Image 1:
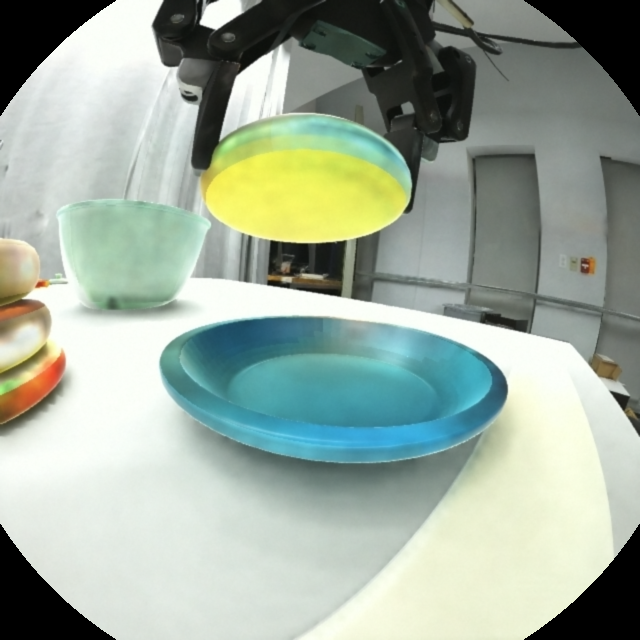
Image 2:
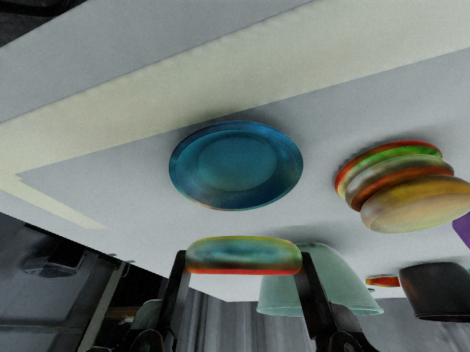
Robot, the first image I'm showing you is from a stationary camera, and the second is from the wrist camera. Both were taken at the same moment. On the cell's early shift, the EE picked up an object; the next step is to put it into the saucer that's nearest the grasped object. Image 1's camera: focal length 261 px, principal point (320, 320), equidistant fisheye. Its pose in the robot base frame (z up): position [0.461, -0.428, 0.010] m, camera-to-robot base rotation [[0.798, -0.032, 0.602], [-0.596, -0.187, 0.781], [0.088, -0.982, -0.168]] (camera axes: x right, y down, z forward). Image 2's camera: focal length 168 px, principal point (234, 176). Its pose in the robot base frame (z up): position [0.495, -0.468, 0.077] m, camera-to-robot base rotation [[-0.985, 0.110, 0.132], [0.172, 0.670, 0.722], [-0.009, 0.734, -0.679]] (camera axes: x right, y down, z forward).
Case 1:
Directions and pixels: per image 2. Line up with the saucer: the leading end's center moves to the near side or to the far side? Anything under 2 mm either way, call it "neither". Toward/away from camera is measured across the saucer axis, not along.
Near side
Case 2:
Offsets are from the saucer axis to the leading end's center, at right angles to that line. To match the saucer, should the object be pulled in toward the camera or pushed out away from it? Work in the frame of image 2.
Pulled in
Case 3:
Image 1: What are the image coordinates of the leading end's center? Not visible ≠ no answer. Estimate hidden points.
(307, 215)
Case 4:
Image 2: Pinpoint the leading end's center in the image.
(242, 242)
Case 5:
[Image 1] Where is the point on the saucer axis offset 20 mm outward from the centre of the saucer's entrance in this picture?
(351, 276)
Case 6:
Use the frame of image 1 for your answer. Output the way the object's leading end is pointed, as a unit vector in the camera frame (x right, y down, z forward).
[0.02, 1.00, -0.05]
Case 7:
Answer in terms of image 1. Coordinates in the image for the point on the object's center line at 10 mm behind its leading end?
(307, 191)
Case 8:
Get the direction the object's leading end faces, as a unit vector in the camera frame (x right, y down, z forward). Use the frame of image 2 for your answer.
[0.02, -0.87, 0.48]
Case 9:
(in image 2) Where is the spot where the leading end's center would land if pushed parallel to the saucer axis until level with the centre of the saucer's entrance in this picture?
(241, 195)
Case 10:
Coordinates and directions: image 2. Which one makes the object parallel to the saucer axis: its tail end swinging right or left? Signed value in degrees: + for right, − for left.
1
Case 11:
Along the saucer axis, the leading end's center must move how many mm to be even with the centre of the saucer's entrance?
40.0 mm
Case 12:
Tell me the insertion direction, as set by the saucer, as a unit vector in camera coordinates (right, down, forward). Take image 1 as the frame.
[-0.09, 0.98, 0.17]
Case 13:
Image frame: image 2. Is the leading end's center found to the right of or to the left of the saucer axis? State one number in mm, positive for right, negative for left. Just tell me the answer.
5.1
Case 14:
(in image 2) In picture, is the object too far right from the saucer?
Yes
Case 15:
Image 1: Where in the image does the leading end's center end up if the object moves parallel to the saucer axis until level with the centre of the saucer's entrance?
(297, 328)
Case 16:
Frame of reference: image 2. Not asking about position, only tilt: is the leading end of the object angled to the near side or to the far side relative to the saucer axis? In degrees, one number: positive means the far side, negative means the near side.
-14
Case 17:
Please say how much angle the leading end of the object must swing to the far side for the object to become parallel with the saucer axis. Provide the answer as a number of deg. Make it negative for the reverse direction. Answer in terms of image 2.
14
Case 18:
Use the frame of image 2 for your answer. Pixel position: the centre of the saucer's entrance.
(235, 178)
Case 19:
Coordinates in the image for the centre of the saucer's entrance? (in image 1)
(343, 345)
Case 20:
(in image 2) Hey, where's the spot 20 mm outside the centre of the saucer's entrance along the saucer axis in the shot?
(235, 200)
